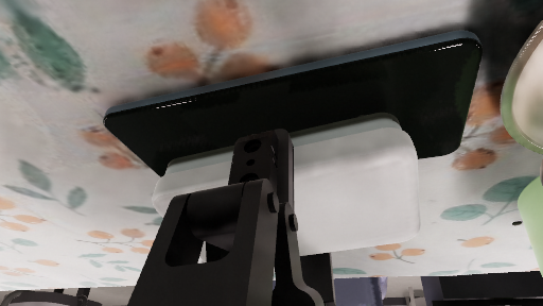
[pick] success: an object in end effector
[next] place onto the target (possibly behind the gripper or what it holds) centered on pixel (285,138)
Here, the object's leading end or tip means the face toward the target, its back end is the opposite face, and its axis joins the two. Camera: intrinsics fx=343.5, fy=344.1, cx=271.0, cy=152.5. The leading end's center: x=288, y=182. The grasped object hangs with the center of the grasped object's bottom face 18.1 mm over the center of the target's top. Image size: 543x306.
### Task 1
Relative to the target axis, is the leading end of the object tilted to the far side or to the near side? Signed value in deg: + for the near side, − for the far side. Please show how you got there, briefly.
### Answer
If it were straight, the object would be seen about 61° from end-on
It's seen about 49° from end-on
Its back end leans 61 - 49 = 12° to the near side, so its leading end points to the far side
=> -12

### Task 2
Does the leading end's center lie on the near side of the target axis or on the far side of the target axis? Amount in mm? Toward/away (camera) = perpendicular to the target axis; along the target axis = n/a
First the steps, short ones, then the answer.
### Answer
Leading end at x=288, y=182, target at x=285, y=138
Gap along the axis ≈ 18.1 mm
Pushed straight on, it lands at x=288, y=150
Its miss has a component of 12.7 px to the far side
Scale that way ≈ 1.18 px/mm
Offset = 12.7 / 1.18 = 10.8 mm
=> 10.8 mm to the far side

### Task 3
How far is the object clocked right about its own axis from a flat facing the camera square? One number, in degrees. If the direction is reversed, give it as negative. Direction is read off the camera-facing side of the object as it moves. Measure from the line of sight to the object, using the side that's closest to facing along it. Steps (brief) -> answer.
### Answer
Across its leading end, its midline runs from x=191, y=200 to x=402, y=160
Square to the camera, that would run from x=181, y=182 to x=400, y=182
So it's rolled about 16° left
=> -16
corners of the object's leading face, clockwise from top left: x=161, y=161, x=397, y=108, x=406, y=201, x=215, y=232
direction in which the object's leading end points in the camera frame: [0.03, -0.69, 0.72]
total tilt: 12°
